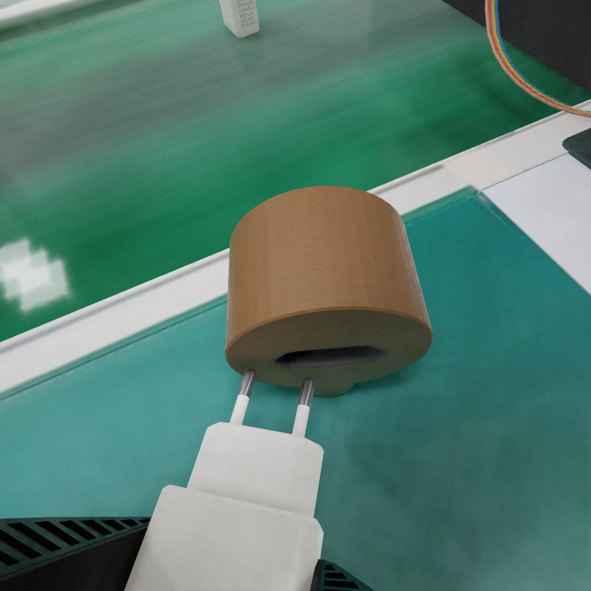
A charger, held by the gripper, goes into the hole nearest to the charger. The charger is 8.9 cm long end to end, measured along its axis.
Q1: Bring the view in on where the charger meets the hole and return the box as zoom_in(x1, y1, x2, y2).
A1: zoom_in(100, 241, 450, 591)
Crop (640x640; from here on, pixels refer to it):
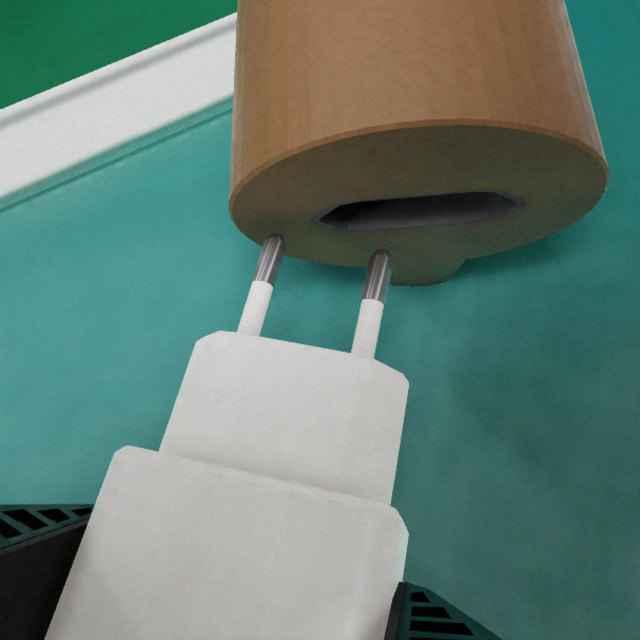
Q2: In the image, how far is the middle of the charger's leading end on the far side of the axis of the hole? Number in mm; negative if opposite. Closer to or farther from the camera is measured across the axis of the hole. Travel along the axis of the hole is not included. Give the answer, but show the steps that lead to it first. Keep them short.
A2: Leading end at [329, 243], hole at [417, 212]
Gap along the axis ≈ 5.1 mm
Pushed straight in, it lands at [328, 215]
Its miss has a component of 3.1 px to the near side
Scale that way ≈ 2.07 px/mm
Offset = 3.1 / 2.07 = 1.5 mm
So: -1.5
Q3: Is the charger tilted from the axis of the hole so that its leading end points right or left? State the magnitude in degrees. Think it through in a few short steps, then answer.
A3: Leading end at [329, 243]
50 mm back along its center line: [240, 600]
If it were straight, that would be at [342, 607]
The difference has a component of 96.7 px left
At about 7.65 px/mm, that's 96.7 / 7.65 = 12.6 mm
Its back end leans asin(12.6 / 50) = 15° that way, so its leading end points right
So: 15° right
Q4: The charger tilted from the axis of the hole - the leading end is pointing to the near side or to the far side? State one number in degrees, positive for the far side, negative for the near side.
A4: 6
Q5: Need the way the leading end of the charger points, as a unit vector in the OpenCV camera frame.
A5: [0.20, -0.79, 0.58]
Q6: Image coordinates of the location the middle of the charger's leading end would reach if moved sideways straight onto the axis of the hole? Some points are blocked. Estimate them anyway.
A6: [420, 240]
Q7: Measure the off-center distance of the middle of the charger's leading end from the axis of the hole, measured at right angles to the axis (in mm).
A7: 15.6
